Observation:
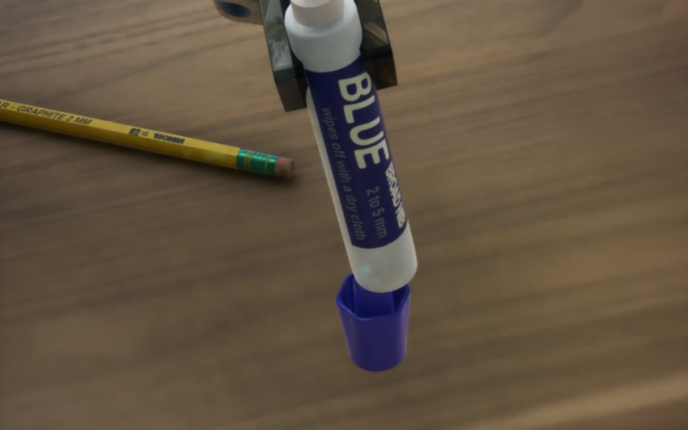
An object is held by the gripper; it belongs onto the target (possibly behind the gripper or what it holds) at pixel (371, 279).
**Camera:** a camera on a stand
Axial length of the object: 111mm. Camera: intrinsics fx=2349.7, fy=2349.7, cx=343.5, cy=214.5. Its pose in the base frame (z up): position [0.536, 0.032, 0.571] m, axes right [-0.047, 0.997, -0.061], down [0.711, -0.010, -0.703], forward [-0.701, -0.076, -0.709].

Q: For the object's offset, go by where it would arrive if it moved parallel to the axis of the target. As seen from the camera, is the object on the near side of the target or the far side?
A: far

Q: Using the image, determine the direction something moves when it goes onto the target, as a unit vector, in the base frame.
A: [0.00, 0.00, -1.00]

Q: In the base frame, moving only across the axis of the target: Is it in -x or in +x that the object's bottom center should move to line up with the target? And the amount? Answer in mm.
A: +x, 2 mm

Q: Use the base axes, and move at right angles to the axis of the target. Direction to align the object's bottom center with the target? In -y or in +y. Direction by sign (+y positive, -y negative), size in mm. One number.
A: -4

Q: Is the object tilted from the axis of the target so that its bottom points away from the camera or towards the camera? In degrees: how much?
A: away, 1 degree

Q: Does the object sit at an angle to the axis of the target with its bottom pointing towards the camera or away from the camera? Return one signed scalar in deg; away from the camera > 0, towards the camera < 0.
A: 1

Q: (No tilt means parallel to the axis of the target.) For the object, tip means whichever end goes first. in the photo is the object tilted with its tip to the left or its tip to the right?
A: right

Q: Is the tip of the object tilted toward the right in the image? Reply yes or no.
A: yes

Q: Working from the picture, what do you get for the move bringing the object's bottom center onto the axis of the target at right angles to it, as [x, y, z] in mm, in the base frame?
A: [1.7, -3.7, 0.0]

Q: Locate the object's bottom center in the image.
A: x=385, y=268

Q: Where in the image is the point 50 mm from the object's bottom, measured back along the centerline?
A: x=351, y=135

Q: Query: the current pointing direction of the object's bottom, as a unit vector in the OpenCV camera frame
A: [0.18, 0.68, 0.71]

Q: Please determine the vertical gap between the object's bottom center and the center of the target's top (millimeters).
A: 2 mm

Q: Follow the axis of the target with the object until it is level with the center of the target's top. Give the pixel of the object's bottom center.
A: x=386, y=274
